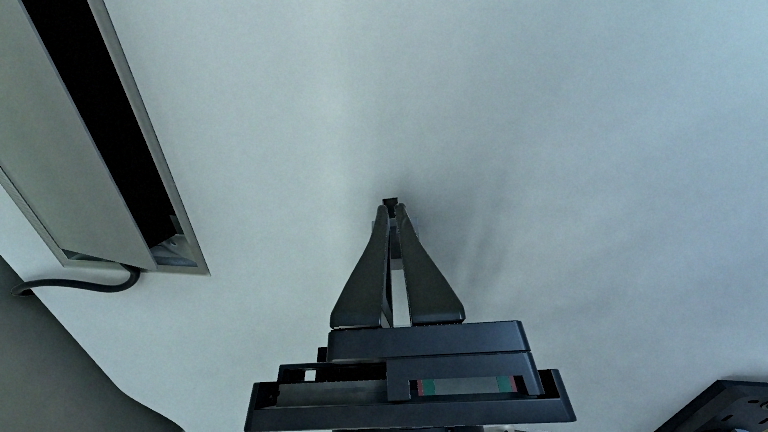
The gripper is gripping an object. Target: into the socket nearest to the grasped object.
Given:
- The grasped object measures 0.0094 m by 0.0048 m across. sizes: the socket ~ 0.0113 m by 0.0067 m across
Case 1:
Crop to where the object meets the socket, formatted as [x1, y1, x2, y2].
[350, 180, 450, 280]
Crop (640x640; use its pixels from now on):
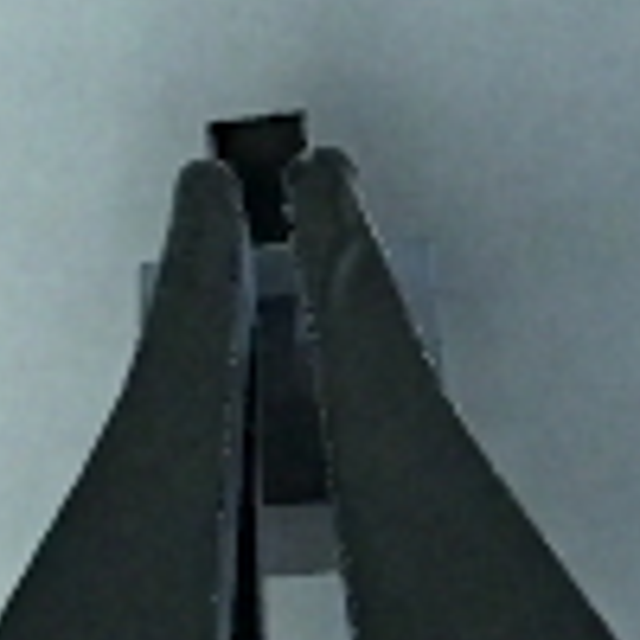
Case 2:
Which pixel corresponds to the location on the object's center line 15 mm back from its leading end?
(265, 174)
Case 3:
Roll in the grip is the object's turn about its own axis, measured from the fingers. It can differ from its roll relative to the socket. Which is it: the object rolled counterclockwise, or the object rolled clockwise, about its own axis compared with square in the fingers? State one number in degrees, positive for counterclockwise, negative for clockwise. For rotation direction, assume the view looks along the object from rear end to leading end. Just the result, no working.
2
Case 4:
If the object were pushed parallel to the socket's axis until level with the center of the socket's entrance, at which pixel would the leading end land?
(286, 290)
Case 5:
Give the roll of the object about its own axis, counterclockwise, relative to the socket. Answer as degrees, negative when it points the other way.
2
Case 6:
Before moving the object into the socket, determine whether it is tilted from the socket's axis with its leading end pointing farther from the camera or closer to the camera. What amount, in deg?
0°
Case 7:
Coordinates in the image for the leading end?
(281, 261)
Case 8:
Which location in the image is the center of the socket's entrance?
(241, 327)
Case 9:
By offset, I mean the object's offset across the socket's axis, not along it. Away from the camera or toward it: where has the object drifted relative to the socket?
Away from it
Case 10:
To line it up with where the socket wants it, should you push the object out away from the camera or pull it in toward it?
Pull in
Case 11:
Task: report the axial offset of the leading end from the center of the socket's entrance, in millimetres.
5.7
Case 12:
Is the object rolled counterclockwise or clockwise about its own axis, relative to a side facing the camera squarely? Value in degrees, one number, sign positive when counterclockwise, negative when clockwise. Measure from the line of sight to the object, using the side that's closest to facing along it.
-4
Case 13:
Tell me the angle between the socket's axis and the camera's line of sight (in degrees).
31
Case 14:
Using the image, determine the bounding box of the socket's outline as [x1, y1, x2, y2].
[186, 294, 297, 360]
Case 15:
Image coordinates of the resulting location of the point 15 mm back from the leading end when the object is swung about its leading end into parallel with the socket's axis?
(264, 176)
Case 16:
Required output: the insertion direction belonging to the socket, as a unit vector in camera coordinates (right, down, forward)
[0.14, 0.55, 0.82]
